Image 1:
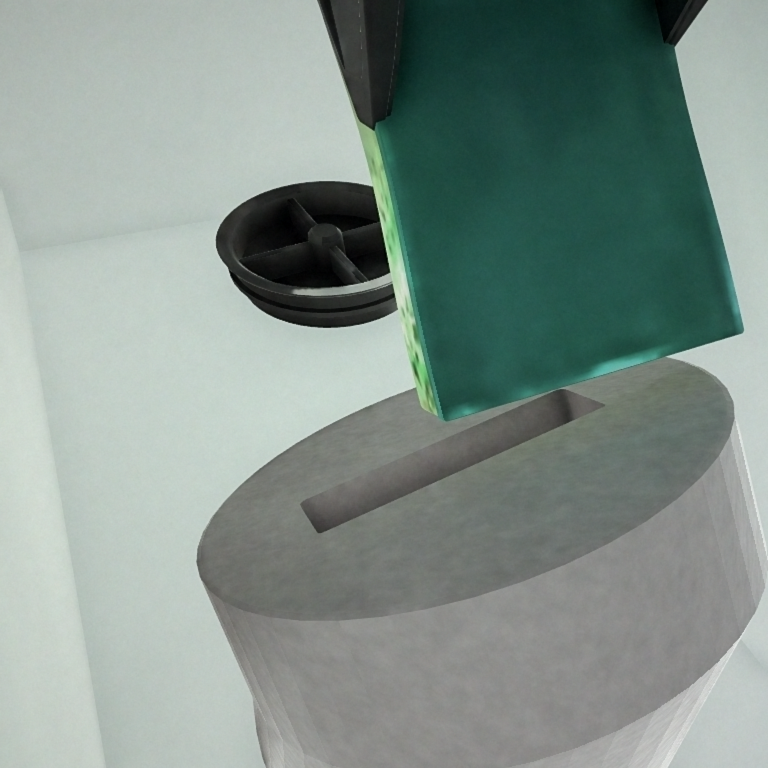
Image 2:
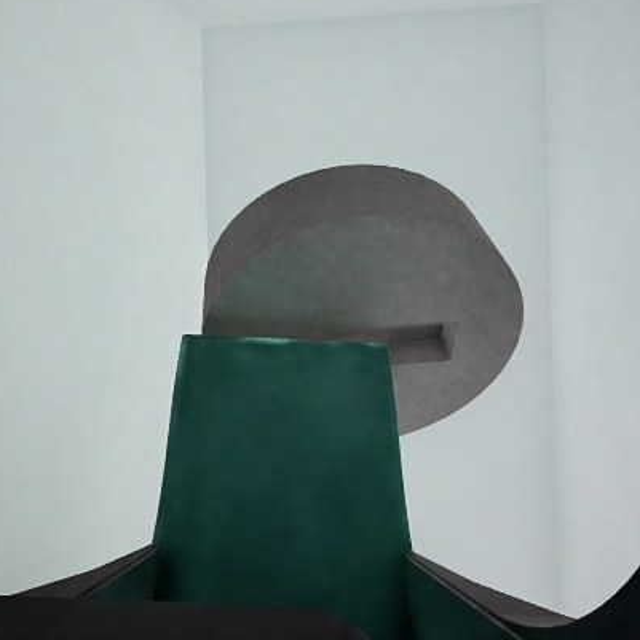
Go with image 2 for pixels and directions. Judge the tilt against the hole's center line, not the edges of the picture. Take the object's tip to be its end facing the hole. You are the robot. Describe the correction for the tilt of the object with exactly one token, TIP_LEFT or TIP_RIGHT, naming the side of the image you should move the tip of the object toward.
TIP_LEFT
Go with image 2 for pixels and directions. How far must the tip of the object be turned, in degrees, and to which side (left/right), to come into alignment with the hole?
7 degrees, left
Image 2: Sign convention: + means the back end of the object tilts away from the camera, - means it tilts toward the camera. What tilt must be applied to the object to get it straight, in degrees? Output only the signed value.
-6
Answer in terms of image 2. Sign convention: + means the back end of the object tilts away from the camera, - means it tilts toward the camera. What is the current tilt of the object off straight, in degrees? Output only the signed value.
+6
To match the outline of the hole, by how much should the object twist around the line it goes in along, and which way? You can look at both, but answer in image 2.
Anticlockwise, 4°.
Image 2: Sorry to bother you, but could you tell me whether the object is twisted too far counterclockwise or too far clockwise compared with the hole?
Clockwise
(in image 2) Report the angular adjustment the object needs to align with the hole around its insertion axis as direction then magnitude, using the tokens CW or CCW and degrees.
CCW 4
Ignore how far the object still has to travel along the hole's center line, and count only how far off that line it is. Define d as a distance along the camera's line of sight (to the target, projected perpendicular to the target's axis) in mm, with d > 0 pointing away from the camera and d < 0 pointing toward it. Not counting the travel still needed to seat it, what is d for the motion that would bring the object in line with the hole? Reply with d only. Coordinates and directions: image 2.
15.4
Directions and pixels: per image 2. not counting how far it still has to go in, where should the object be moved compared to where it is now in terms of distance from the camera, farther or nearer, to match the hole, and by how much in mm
farther, 15.4 mm
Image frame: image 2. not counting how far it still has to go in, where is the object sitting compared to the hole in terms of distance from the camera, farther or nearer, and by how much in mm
nearer, 15.4 mm
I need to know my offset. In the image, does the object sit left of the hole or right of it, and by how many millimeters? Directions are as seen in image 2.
Left of it, 28.4 mm
